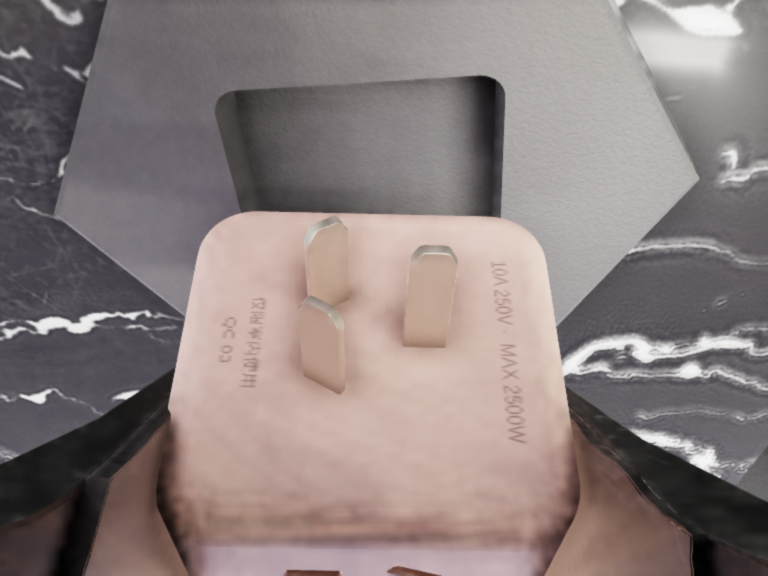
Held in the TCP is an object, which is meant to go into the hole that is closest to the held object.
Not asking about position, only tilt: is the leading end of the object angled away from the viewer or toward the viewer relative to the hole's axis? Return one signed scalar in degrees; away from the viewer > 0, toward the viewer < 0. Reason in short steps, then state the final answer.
Leading end at (371,305)
50 mm back along its center line: (366,557)
If it were straight, that would be at (366,545)
The difference has a component of 13.7 px away from the viewer
At about 2.95 px/mm, that's 13.7 / 2.95 = 4.6 mm
Its back end leans asin(4.6 / 50) = 5° that way, so its leading end points toward the viewer
Final answer: -5
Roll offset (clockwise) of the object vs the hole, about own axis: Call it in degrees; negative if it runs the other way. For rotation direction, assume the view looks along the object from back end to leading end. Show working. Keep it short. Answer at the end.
Across its leading end, its midline runs from (245,302) to (496,307)
Matched to the hole, that would run from (247,309) to (497,299)
So it's rolled about 6° clockwise
Final answer: 6
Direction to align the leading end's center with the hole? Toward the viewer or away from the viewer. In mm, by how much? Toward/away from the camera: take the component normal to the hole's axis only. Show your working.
Leading end at (371,305), hole at (369,198)
Gap along the axis ≈ 31.5 mm
Pushed straight in, it lands at (373,200)
Its miss has a component of 1.8 px away from the viewer
Scale that way ≈ 3.47 px/mm
Offset = 1.8 / 3.47 = 0.5 mm
Final answer: Toward, 0.5 mm
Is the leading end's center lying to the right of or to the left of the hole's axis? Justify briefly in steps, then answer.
Leading end at (371,305), hole at (369,198)
Gap along the axis ≈ 31.5 mm
Pushed straight in, it lands at (373,200)
Its miss has a component of 4.4 px to the right
Scale that way ≈ 4.5 px/mm
Offset = 4.4 / 4.5 = 1.0 mm
Final answer: Right
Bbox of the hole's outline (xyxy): [209, 73, 506, 295]
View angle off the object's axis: 53 degrees
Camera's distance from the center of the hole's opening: 18.2 cm
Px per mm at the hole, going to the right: 4.5
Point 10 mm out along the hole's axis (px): (368,229)
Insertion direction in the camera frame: [0.01, -0.72, 0.69]
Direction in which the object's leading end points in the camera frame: [0.01, -0.78, 0.62]
